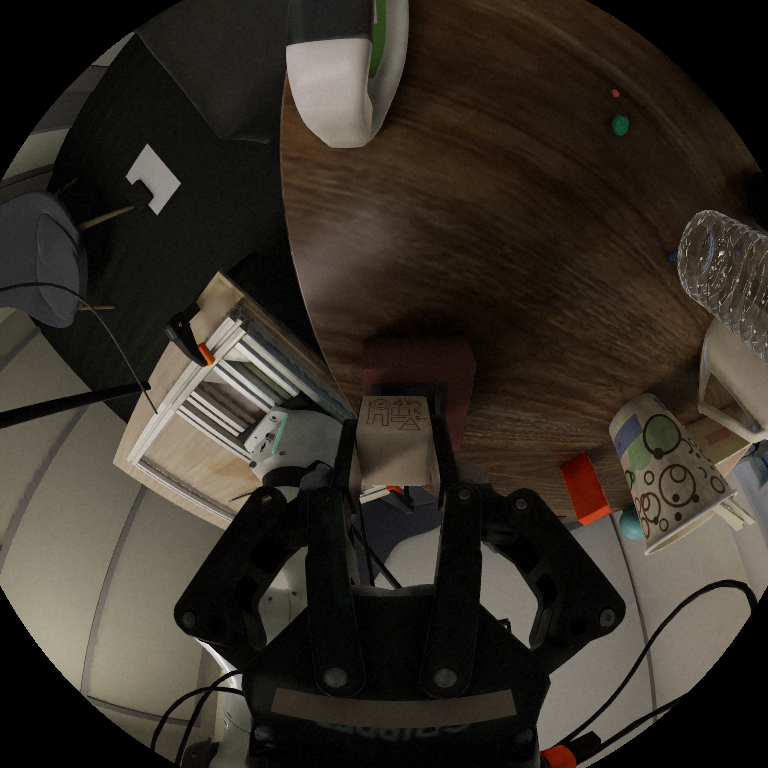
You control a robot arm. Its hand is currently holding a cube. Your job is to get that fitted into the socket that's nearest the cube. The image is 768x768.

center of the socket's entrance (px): x=410, y=409
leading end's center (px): x=394, y=421
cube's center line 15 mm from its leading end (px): x=394, y=439
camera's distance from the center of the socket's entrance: 15.8 cm
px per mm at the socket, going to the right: 1.9
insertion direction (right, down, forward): [0.01, -0.65, 0.76]
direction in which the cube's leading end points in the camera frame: [0.03, -0.44, 0.90]
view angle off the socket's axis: 46 deg
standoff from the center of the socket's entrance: 10.0 mm
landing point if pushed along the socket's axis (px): x=394, y=407
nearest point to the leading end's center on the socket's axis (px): x=411, y=423

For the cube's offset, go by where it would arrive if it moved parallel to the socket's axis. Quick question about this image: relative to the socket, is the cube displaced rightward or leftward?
It's displaced leftward.

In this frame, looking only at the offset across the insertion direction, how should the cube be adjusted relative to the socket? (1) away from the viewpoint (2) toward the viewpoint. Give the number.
1

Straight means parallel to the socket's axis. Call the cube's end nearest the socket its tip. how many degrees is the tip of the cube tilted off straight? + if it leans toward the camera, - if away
-15°
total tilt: 15 deg
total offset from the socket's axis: 8.5 mm
